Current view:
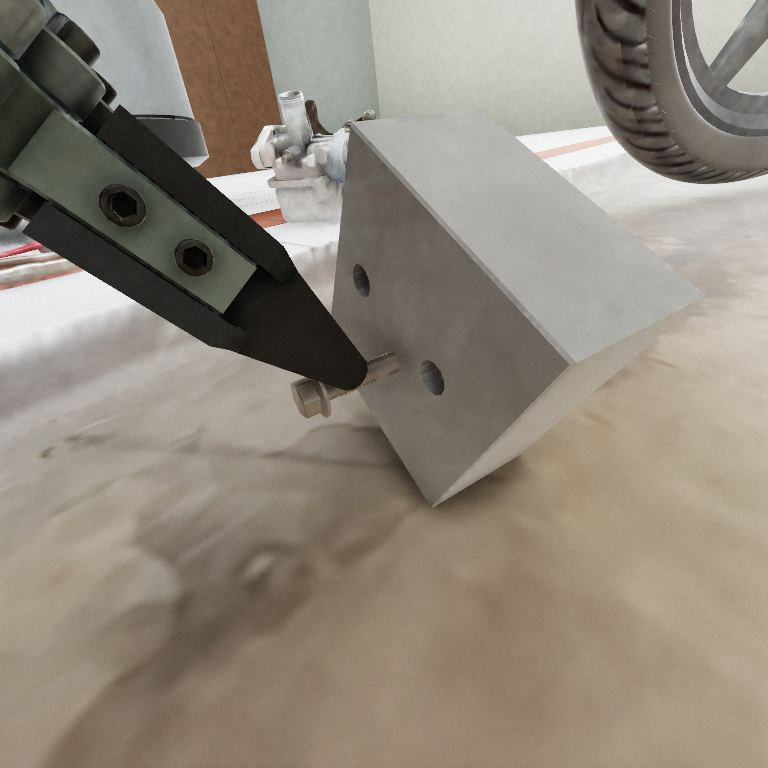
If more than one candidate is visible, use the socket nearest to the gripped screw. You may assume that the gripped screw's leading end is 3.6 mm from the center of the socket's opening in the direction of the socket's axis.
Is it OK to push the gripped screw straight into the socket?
No. Shift the gripped screw 7.2 mm toward the bottom of the picture and 7.1 mm toward the viewer. Then slide it straight in.
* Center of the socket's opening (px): (432, 377)
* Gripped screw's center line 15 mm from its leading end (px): (342, 382)
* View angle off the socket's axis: 59 deg
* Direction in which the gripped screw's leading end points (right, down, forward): [0.85, -0.36, 0.40]
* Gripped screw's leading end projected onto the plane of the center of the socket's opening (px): (407, 356)
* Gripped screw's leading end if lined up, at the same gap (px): (419, 383)
